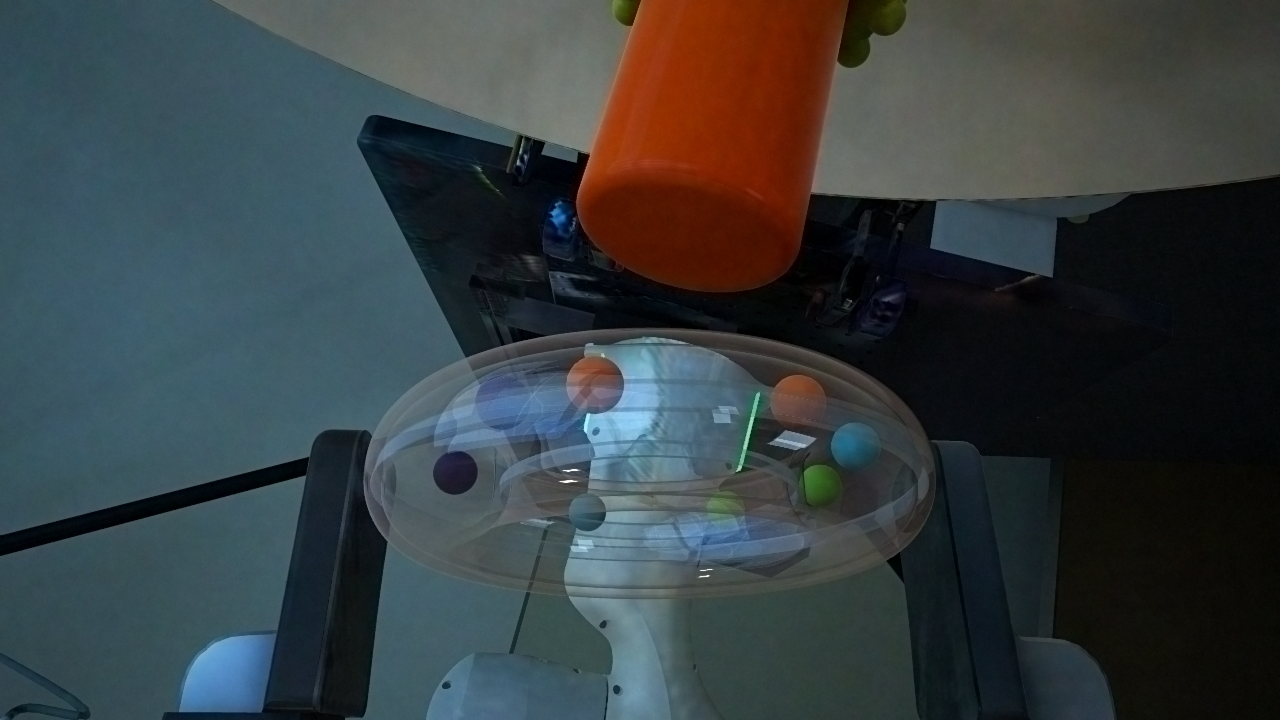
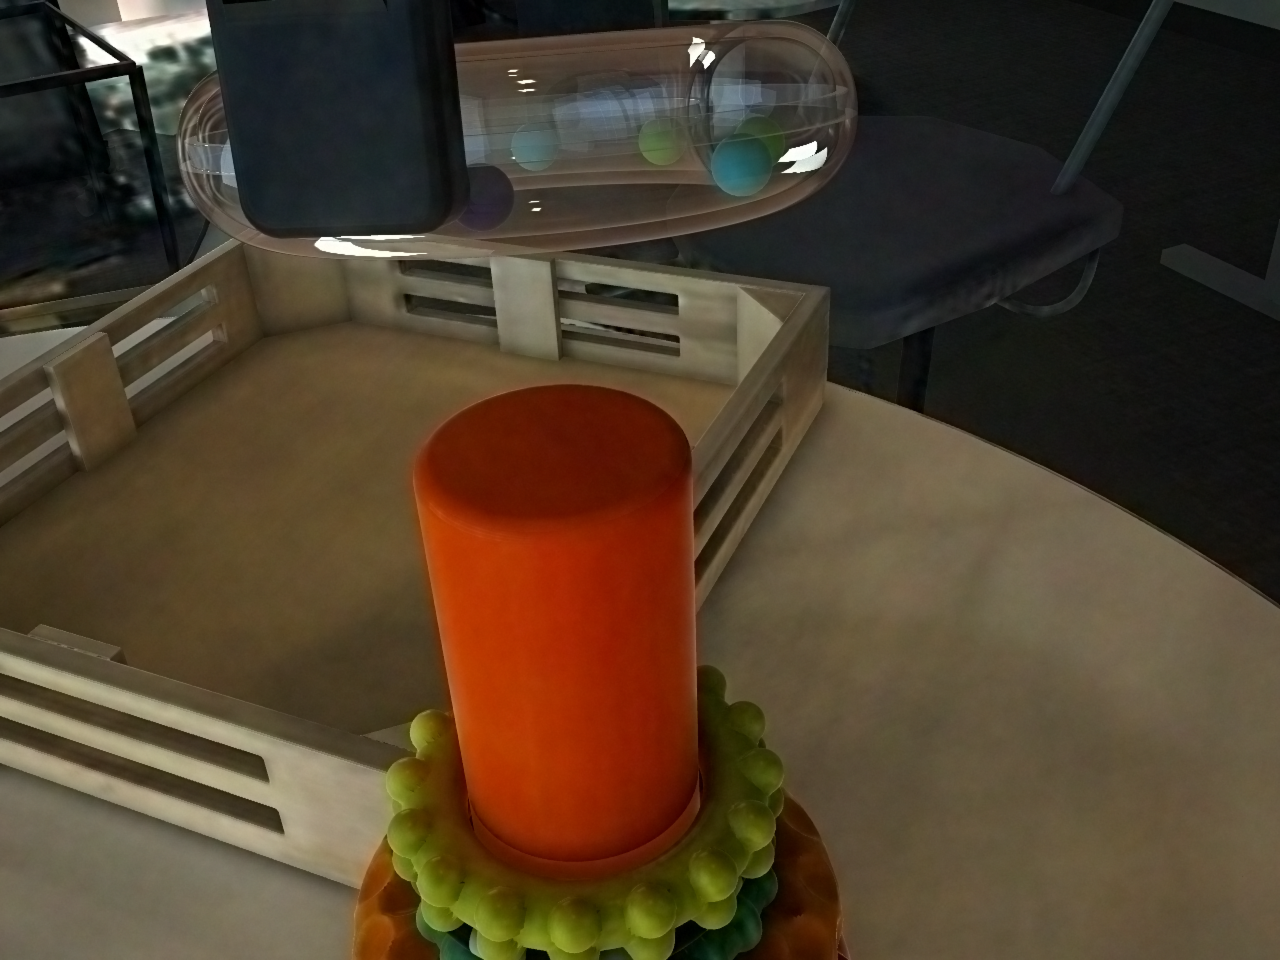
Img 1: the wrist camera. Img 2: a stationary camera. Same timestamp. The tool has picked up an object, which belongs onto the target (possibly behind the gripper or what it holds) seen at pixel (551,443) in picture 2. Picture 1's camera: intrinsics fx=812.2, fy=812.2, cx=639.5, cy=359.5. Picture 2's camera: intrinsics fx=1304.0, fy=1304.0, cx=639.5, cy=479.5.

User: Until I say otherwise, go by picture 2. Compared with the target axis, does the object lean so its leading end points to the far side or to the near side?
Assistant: Near side
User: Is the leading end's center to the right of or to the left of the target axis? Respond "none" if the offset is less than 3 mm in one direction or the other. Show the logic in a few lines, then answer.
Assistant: Leading end at (531, 215), target at (551, 443)
Gap along the axis ≈ 33.5 mm
Pushed straight on, it lands at (552, 434)
Its miss has a component of 2.5 px right
Scale that way ≈ 7.01 px/mm
Offset = 2.5 / 7.01 = 0.4 mm
=> none
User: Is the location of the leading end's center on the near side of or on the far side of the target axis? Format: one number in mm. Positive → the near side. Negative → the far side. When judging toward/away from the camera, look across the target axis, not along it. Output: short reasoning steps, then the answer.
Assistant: Picture 2: leading end at (531, 215), target at (551, 443)
Picture 1: leading end at (648, 426), target at (681, 245)
Let g be the gap along the axis, d the offset away from picture 2's camera, and s the offset to the right in picture 2
s ≈ 0.4 mm
In picture 2 it looks 29.7 mm out along the axis: 0.85 g + 0.53 d = 29.7
In picture 1 it looks 2.2 mm across the axis (right is positive): 0.92 d + 0.39 s = 2.2
Solving: g = 33.6 mm, d = 2.2 mm
=> -2.2
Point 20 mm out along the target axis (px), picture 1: (654, 348)
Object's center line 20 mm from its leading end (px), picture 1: (649, 552)
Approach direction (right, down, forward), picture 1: [0.24, -0.91, 0.34]
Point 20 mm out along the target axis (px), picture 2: (538, 316)
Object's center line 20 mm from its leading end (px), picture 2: (515, 52)
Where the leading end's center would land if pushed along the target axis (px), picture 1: (694, 246)
